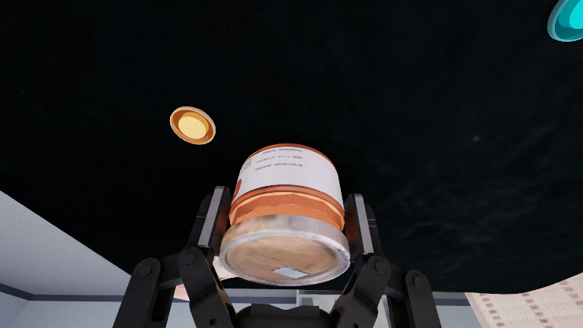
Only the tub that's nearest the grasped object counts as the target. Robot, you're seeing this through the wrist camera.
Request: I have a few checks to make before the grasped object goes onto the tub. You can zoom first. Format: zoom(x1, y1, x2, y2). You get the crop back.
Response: zoom(180, 138, 370, 328)
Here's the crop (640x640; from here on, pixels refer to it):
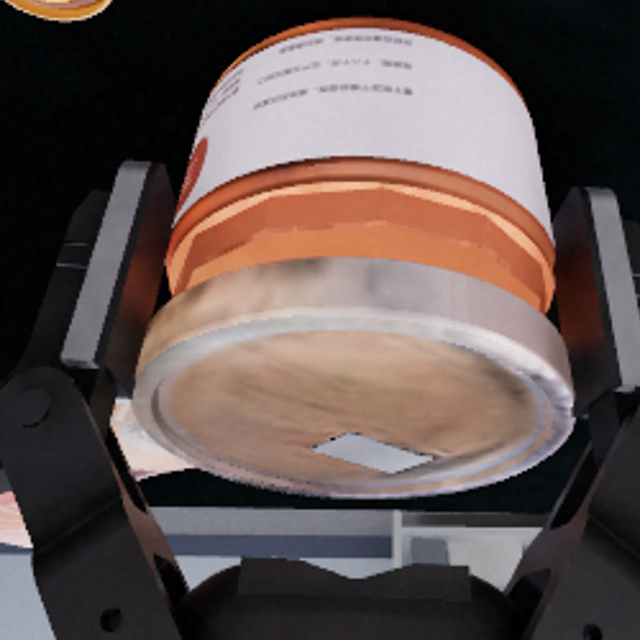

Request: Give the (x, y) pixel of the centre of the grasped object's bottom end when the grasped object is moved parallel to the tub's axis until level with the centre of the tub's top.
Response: (356, 341)

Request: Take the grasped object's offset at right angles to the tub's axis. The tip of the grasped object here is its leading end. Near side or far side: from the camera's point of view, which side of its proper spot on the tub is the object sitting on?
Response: Far side

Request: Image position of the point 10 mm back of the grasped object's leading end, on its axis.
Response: (352, 423)

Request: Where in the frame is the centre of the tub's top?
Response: (359, 331)

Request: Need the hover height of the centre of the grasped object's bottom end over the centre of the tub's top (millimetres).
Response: 6.9

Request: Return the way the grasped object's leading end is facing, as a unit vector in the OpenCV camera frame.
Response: [0.02, -0.69, 0.73]

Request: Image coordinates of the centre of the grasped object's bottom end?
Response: (355, 373)
